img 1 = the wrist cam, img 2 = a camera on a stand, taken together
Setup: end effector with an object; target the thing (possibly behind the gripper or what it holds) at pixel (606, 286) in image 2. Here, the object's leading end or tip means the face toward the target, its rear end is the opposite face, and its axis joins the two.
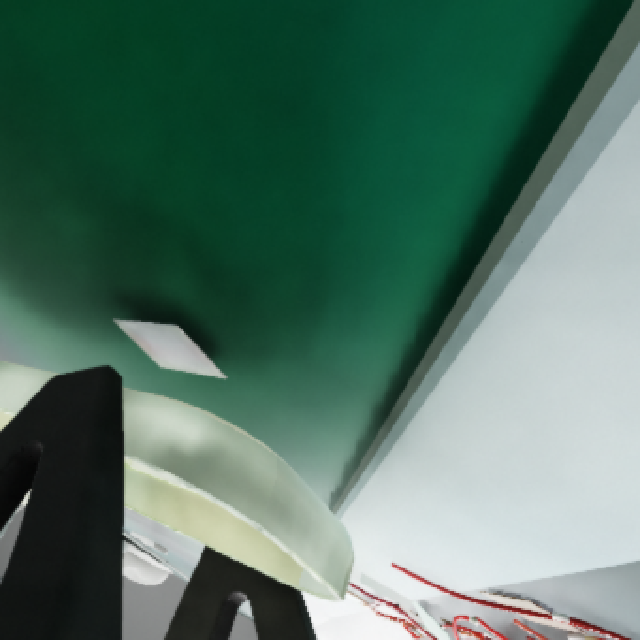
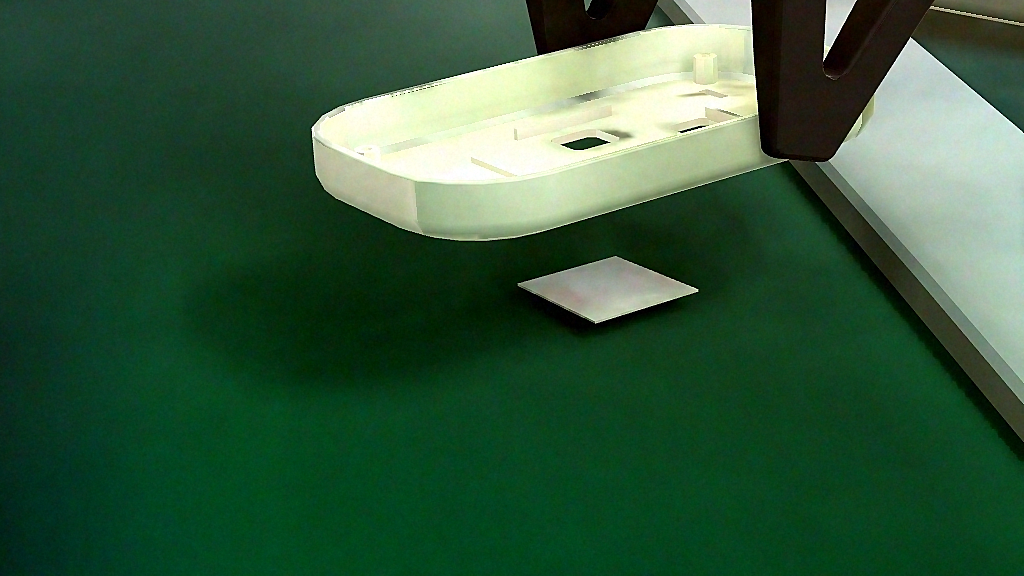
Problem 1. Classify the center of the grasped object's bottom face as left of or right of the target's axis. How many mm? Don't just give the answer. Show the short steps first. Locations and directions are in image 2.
Leading end at (600, 156), target at (606, 286)
Gap along the axis ≈ 23.3 mm
Pushed straight on, it lands at (603, 280)
Its miss has a component of 2.8 px left
Scale that way ≈ 5.65 px/mm
Offset = 2.8 / 5.65 = 0.5 mm
Answer: 0.5 mm left
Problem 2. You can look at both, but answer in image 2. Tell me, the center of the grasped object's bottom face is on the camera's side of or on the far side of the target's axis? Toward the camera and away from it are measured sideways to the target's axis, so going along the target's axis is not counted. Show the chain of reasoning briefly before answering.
Image 2: leading end at (600, 156), target at (606, 286)
Image 1: leading end at (122, 430), target at (168, 349)
Let g be the gap along the axis, d the offset away from image 2's camera, and s the offset to the right in image 2
s ≈ -0.5 mm
In image 2 it looks 22.7 mm out along the axis: 0.93 g + 0.38 d = 22.7
In image 1 it looks 20.8 mm out along the axis: 0.94 g - 0.35 d - 0.06 s = 20.8
Solving: g = 23.2 mm, d = 3.0 mm
Answer: Far side
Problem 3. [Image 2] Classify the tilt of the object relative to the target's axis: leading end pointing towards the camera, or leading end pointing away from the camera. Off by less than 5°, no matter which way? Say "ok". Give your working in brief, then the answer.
If it were straight, the object would be seen about 71° from end-on
It's seen about 72° from end-on
Its rear end leans 72 - 71 = 1° away from the camera, so its leading end points towards the camera
Answer: ok
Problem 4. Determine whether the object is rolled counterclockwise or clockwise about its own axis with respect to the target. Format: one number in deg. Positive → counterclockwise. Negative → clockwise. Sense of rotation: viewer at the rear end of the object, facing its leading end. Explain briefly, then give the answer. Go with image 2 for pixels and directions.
Across its leading end, its midline runs from (367, 220) to (805, 99)
Matched to the target, that would run from (367, 220) to (805, 99)
So it's rolled about 0°
Answer: 0
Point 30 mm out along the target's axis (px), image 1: (111, 462)
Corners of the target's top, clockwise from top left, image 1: (112, 320), (177, 324), (225, 378), (161, 368)
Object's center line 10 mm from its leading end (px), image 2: (598, 101)
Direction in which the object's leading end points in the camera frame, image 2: [0.05, 0.93, 0.36]
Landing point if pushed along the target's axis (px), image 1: (166, 343)
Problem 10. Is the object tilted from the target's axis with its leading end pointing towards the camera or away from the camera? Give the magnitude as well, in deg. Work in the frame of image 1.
1° away
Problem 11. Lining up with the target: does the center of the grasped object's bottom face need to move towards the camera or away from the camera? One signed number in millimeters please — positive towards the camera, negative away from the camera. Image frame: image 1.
-2.8
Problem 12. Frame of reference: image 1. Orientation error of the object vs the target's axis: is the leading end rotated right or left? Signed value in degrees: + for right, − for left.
1
